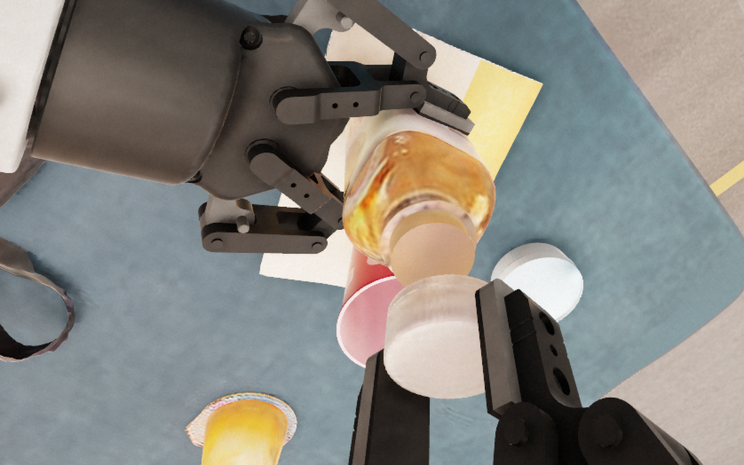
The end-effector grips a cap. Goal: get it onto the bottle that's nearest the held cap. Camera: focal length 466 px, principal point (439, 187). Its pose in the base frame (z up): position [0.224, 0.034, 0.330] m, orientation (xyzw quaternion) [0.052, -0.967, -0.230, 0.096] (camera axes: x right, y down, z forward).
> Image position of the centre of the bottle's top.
(433, 259)
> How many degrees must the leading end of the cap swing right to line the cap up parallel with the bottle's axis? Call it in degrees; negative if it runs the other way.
-10
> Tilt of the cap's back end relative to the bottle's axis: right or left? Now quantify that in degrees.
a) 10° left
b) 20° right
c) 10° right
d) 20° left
a
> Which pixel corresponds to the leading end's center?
(448, 316)
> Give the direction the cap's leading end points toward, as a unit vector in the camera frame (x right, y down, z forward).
[-0.02, -0.59, 0.81]
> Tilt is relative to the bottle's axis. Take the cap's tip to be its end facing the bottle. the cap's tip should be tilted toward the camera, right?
no
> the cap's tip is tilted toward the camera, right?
yes
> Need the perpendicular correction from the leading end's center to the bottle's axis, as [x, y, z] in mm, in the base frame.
[0.1, 0.0, 0.0]
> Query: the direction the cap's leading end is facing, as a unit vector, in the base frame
[-0.12, -0.17, -0.98]
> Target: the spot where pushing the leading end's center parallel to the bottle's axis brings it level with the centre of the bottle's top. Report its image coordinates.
(434, 259)
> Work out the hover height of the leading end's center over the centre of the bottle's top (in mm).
30.5
